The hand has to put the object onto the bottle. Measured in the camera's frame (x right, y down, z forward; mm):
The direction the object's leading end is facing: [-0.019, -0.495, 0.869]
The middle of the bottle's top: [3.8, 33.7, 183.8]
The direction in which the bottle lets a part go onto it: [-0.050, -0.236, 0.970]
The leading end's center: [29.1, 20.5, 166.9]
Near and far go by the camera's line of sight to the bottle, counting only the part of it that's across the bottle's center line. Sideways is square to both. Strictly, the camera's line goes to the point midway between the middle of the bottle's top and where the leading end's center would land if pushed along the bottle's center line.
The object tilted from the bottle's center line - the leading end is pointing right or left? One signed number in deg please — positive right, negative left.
7
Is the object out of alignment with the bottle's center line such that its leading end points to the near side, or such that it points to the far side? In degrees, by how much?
15° to the near side
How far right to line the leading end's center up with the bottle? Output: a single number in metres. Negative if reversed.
-0.0289
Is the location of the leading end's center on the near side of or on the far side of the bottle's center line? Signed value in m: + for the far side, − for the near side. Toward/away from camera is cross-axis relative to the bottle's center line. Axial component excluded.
-0.0074
